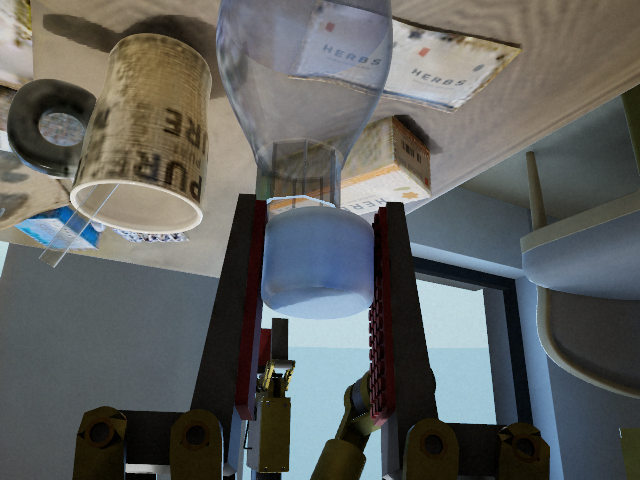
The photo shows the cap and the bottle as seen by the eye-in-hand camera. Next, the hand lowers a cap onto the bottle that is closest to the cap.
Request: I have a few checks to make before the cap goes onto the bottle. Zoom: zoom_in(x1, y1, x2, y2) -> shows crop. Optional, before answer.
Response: zoom_in(180, 100, 440, 360)
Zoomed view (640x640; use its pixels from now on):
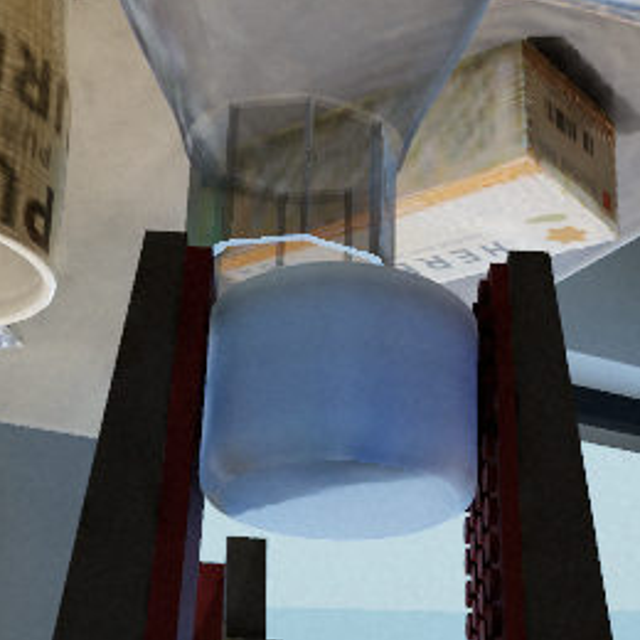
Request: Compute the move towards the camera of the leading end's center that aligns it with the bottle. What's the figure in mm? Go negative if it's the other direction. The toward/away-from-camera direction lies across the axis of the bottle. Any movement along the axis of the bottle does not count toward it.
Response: -4.4
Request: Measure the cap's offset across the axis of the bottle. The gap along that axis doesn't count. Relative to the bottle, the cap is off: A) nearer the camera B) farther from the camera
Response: A
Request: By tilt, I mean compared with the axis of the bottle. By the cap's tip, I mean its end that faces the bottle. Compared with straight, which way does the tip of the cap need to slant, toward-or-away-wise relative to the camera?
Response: Toward the camera
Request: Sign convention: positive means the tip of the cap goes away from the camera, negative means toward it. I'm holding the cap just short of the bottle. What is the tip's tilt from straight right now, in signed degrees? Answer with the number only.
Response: 5
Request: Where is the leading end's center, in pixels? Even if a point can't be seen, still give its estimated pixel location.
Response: (342, 324)
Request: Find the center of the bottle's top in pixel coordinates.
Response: (289, 280)
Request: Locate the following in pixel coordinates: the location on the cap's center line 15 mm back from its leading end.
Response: (339, 440)
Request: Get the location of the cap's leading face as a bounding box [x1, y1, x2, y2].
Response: [208, 255, 477, 380]
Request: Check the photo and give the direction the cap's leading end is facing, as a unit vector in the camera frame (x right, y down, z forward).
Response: [0.03, -0.89, 0.45]
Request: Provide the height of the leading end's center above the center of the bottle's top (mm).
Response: 7.4
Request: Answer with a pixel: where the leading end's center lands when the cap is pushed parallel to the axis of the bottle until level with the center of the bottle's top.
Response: (344, 267)
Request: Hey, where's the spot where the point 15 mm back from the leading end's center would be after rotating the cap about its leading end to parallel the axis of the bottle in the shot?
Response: (339, 445)
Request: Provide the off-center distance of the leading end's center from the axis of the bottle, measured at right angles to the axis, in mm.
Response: 8.0
